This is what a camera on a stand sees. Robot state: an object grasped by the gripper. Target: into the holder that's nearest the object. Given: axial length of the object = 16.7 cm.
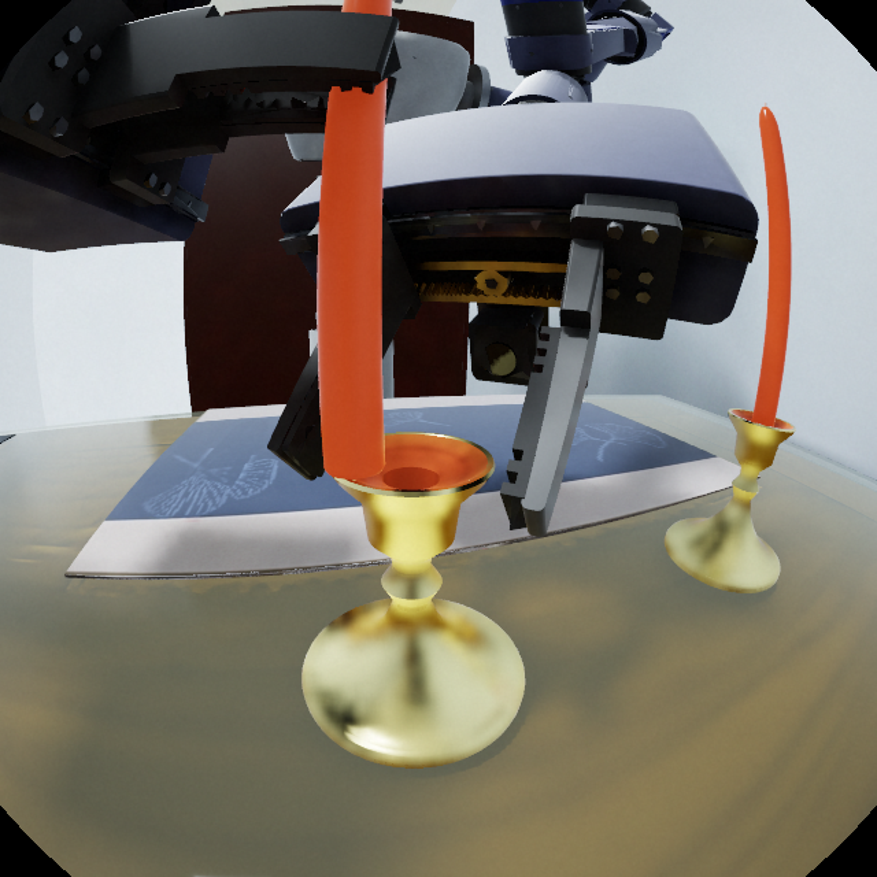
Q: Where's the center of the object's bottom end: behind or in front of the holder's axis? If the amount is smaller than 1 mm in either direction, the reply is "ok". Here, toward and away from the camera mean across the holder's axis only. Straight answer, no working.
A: In front
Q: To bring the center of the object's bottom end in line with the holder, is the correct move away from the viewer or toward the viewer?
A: Away
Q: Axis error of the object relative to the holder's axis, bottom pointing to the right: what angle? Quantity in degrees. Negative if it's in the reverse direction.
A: 1
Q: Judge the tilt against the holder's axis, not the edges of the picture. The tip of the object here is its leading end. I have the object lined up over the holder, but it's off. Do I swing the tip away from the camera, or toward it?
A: Away from the camera.
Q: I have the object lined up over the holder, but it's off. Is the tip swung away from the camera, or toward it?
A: Toward the camera.
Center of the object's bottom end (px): (354,470)
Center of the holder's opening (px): (411,456)
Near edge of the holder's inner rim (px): (417,487)
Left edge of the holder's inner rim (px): (337,457)
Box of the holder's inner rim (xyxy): [338, 434, 484, 487]
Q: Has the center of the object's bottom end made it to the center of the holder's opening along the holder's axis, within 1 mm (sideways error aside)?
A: Yes
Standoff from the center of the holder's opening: 0.5 mm
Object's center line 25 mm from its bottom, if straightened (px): (351,334)
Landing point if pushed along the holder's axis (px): (355,472)
